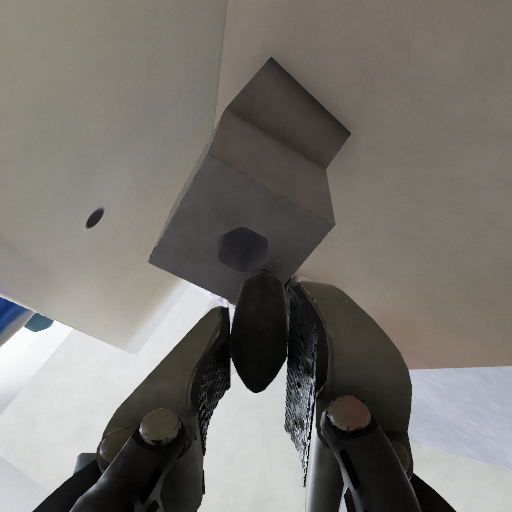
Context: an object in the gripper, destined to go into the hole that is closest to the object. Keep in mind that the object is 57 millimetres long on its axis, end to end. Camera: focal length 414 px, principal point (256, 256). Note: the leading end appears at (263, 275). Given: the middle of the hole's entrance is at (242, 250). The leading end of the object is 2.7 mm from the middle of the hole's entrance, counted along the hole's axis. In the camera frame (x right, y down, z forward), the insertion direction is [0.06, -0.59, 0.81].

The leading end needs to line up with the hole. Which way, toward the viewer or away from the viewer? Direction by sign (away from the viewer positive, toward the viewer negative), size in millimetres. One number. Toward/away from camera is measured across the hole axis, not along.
-8.7
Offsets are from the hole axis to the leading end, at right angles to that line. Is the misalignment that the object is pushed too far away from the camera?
Yes
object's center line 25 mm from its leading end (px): (260, 315)
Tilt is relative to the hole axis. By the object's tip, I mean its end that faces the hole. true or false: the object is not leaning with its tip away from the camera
false
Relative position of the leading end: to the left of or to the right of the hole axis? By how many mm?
9.1 mm right
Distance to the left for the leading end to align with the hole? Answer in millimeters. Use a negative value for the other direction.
9.1
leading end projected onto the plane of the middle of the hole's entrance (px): (264, 270)
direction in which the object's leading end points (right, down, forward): [0.05, -0.51, 0.86]
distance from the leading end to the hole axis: 12.6 mm
